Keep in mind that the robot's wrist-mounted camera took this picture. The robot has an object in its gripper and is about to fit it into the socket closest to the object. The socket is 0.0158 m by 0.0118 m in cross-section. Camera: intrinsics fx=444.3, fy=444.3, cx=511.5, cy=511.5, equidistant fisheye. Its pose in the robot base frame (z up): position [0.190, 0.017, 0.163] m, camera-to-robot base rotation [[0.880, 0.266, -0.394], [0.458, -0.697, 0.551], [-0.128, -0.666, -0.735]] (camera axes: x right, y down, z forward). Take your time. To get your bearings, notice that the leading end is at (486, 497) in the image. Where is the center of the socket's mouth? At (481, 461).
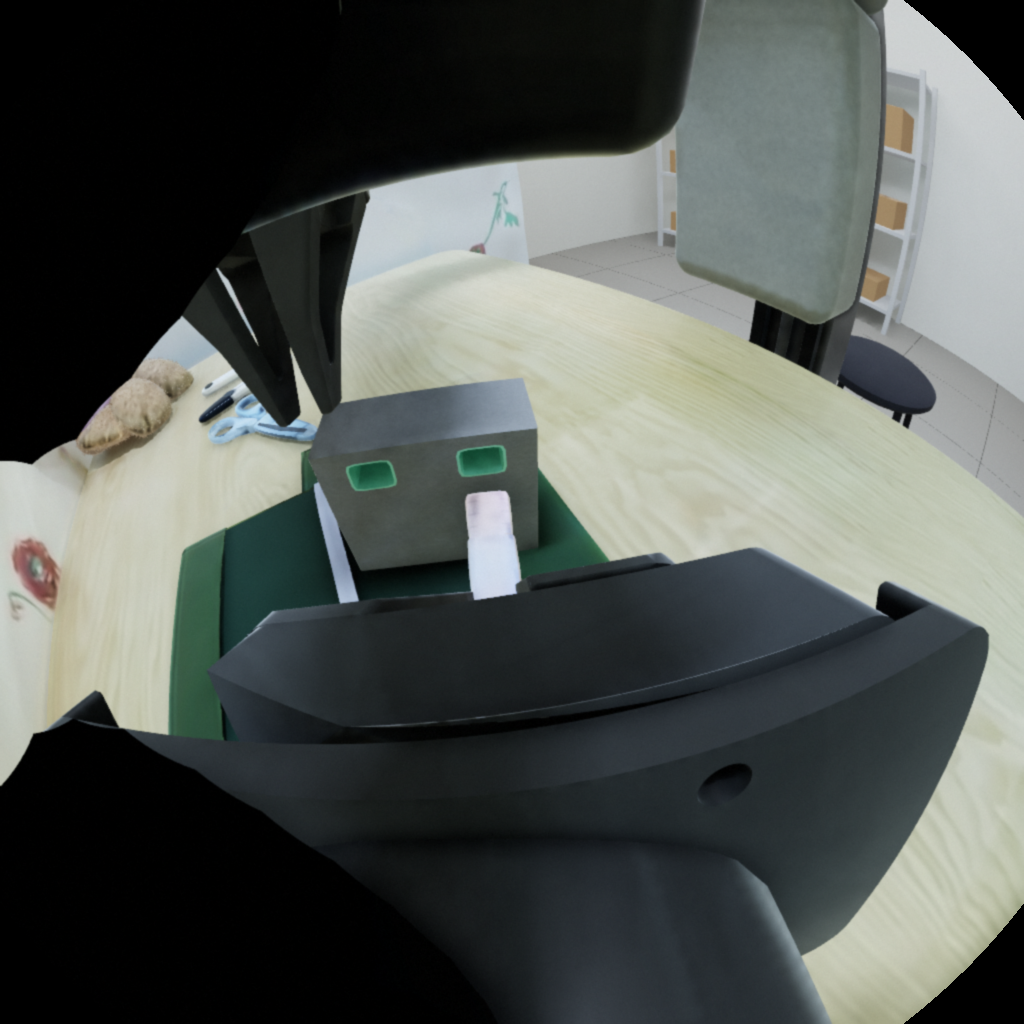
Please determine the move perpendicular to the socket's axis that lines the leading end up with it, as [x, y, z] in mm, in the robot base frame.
[0.1, 0.1, 4.3]
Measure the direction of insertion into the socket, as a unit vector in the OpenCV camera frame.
[-0.13, -0.72, 0.68]
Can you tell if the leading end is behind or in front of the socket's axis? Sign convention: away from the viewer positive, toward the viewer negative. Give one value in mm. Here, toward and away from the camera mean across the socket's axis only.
4.3
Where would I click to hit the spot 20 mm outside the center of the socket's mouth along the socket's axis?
(486, 500)
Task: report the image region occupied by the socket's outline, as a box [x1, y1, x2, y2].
[458, 445, 504, 476]
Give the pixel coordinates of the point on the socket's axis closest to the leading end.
(485, 488)
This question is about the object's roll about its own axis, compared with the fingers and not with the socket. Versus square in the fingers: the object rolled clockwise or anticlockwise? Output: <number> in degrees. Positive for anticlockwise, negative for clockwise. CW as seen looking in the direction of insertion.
-5.7
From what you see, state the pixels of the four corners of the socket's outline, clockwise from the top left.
(458, 451), (502, 445), (504, 470), (462, 476)
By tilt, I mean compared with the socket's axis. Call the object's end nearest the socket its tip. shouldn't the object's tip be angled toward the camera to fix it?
no
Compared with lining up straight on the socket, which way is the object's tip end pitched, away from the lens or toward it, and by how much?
Toward the lens, 4.0°
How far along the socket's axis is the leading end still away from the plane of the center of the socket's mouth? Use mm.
14.2 mm
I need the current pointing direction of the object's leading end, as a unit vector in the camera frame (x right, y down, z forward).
[-0.11, -0.77, 0.63]
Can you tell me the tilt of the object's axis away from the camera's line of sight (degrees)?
48.9°
